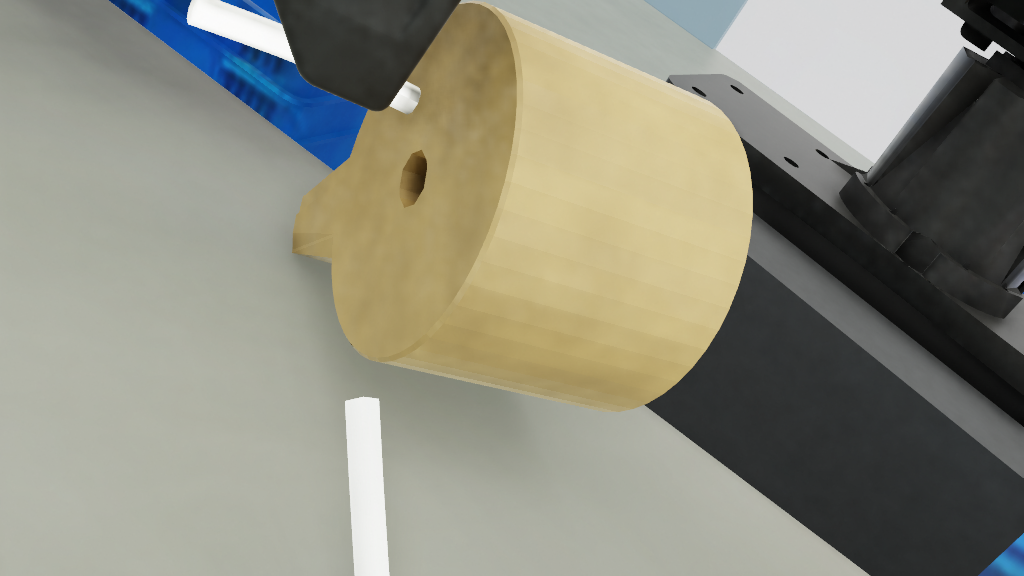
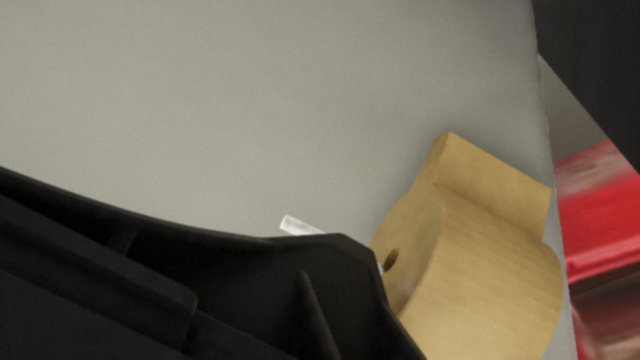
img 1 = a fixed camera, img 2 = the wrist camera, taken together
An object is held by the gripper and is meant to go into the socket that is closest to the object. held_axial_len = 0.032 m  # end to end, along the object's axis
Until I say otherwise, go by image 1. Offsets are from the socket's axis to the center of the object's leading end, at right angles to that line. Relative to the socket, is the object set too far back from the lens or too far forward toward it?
Too far forward toward the lens, 3.1 mm.

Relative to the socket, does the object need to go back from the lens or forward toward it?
Back from the lens, 3.1 mm.

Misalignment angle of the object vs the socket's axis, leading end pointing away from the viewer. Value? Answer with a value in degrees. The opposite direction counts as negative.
-1

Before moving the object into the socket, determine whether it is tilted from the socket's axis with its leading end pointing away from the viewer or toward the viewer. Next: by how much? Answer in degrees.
1° toward

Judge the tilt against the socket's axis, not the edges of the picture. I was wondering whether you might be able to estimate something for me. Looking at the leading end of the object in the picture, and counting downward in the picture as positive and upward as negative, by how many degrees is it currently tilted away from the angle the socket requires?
+2°

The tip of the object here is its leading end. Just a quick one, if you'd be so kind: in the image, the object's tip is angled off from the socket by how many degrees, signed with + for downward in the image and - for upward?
+2°

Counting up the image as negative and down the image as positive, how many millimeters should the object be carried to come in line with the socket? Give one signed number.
+10.2 mm
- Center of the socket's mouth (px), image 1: [413, 178]
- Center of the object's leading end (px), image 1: [414, 101]
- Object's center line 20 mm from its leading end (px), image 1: [279, 44]
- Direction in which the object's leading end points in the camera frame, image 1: [0.82, 0.28, 0.51]
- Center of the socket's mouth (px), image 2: [390, 259]
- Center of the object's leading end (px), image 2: [380, 271]
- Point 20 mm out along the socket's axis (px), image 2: [333, 230]
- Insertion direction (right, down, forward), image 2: [0.87, 0.46, 0.19]
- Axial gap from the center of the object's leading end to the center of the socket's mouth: 4.9 mm
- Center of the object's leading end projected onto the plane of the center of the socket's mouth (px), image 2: [394, 279]
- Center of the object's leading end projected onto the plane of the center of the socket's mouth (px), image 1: [445, 112]

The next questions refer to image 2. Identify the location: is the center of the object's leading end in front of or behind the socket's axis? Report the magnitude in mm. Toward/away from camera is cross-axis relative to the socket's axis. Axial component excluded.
9.7 mm in front
